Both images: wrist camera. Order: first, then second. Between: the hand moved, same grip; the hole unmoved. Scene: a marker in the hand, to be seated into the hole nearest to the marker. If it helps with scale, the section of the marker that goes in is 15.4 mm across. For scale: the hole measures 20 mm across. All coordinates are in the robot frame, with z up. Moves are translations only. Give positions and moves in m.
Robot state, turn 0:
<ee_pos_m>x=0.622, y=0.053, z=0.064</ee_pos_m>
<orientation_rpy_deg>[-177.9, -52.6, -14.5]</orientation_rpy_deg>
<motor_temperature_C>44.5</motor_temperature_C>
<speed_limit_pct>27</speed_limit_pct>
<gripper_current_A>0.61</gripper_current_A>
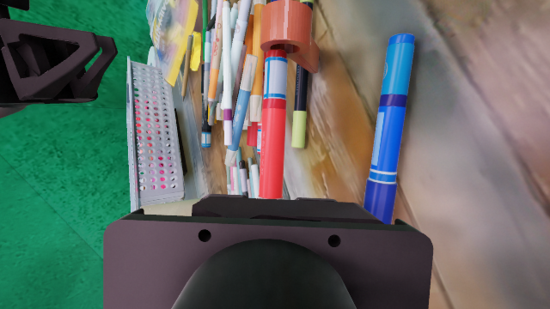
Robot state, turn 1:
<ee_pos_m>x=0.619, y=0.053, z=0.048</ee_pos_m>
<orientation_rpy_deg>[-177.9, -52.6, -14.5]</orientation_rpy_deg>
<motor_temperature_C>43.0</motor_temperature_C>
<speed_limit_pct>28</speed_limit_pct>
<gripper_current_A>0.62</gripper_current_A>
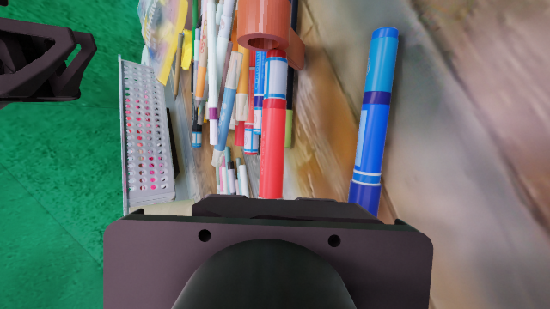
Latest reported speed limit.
28%
